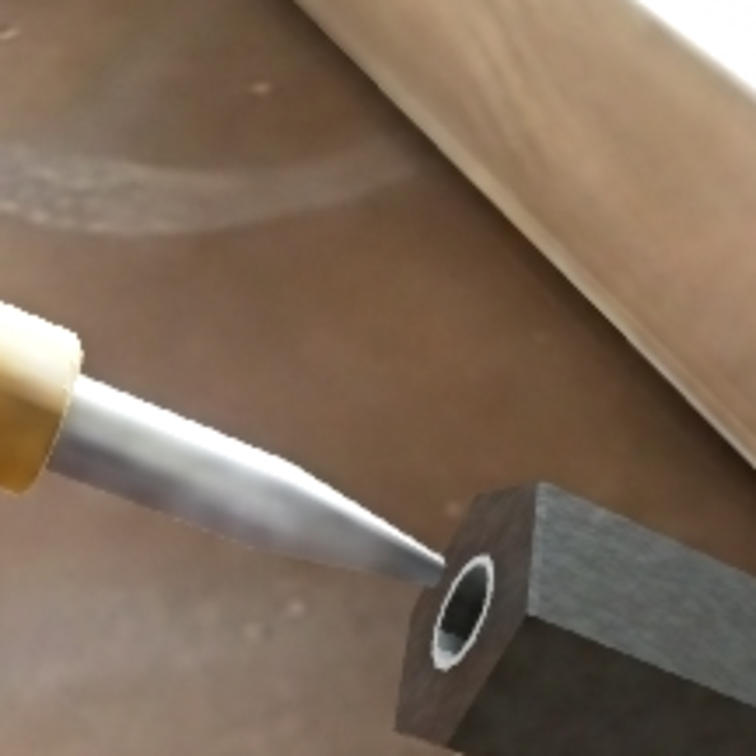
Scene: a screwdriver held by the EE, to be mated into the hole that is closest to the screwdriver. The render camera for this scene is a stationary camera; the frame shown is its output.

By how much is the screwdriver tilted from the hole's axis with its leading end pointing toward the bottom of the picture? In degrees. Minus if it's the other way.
-1
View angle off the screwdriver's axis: 66°
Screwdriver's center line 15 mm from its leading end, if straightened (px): [223, 484]
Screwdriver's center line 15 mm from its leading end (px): [226, 488]
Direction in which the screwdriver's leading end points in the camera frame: [0.86, 0.31, 0.41]
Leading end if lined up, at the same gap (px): [431, 599]
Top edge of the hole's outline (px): [482, 563]
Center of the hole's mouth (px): [462, 612]
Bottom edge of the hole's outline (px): [442, 660]
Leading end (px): [437, 572]
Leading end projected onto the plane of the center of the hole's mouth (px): [467, 585]
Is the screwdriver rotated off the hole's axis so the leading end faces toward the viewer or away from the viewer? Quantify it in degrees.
5° away
